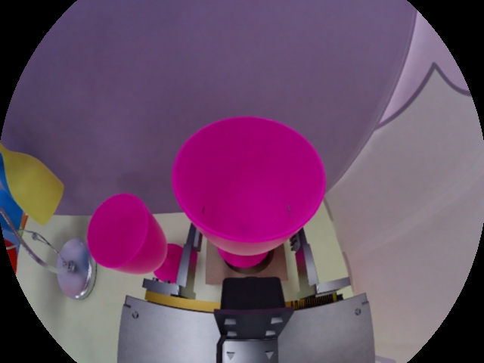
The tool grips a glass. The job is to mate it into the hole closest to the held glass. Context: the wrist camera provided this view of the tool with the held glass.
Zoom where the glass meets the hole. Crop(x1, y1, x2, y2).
crop(140, 110, 350, 320)
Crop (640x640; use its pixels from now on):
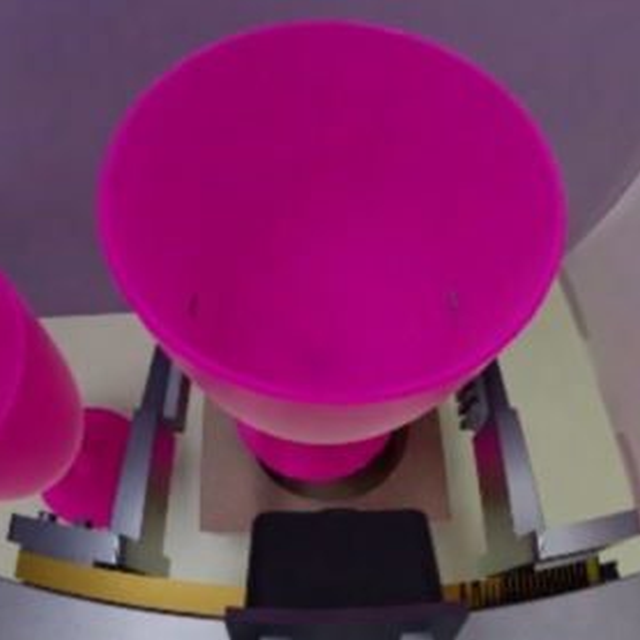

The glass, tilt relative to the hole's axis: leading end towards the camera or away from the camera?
away

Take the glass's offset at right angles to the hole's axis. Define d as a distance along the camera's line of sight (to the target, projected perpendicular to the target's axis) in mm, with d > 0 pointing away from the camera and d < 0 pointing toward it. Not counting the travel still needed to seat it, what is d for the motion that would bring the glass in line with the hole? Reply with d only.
-6.6

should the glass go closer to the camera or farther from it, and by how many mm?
closer to the camera, 6.6 mm
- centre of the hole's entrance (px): (329,422)
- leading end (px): (315,399)
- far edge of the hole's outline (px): (341,350)
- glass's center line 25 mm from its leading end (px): (316,386)
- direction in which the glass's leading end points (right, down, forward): [-0.01, 0.55, 0.84]

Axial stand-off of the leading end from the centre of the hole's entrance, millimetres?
Hard to tell from this far: about 0 to 23 mm. A closer look would settle it.
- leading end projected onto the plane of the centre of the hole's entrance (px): (314,406)
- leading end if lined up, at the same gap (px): (330,416)
